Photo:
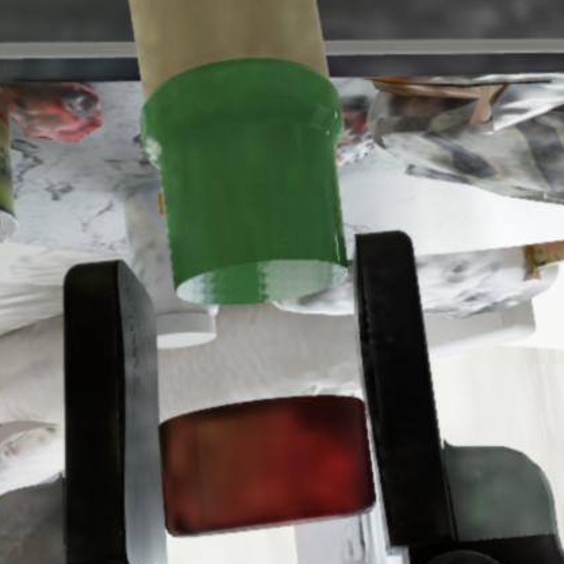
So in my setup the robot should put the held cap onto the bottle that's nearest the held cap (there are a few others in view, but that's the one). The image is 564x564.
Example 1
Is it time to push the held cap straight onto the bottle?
Not yet. Shift the held cap 2 mm to the right and 1 mm further from the camera. Then slide it straight on.

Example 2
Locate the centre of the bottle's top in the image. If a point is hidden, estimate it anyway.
(262, 284)

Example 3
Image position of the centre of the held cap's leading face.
(261, 414)

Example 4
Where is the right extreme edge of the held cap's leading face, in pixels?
(364, 402)

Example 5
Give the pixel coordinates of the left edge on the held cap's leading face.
(157, 427)

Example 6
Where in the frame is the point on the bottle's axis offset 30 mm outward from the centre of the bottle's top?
(291, 534)

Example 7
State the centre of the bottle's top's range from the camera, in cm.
11.8 cm

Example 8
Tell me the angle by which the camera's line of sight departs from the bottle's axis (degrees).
76

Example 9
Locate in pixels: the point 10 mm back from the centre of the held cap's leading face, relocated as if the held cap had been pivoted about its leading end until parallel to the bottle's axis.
(271, 500)

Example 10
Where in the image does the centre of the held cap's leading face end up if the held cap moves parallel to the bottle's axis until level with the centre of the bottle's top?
(246, 284)
